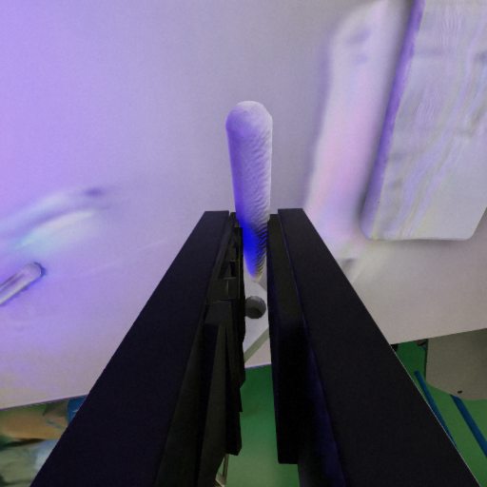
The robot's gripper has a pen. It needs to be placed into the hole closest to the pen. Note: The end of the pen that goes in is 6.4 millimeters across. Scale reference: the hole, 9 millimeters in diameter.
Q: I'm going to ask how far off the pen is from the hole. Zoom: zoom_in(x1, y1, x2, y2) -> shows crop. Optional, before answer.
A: zoom_in(210, 220, 330, 340)
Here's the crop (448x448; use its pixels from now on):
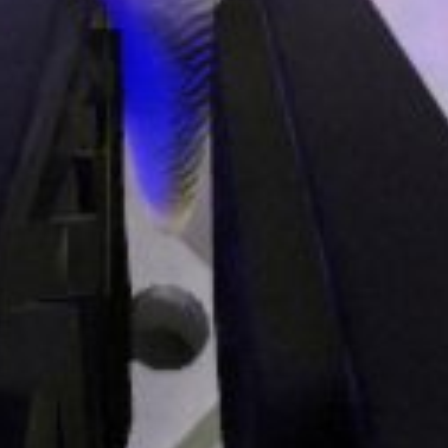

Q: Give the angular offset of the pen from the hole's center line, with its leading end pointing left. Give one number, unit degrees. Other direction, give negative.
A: -5

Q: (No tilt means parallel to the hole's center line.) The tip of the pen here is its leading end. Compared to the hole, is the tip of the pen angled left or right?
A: Right.

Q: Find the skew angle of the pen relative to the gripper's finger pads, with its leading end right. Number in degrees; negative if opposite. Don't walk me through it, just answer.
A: 0
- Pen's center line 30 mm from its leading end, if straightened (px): (196, 60)
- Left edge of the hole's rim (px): (120, 318)

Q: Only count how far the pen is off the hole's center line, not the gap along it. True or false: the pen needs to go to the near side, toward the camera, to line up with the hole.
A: True
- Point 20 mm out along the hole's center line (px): (177, 260)
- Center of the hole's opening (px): (165, 326)
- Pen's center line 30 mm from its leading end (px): (163, 29)
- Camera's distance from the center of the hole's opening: 11.9 cm

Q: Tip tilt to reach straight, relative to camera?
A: 4° away from the camera.

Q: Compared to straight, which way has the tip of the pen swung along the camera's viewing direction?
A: Toward the camera
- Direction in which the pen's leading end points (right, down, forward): [0.05, 0.54, 0.84]
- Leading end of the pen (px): (170, 222)
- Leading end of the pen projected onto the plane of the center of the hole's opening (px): (161, 281)
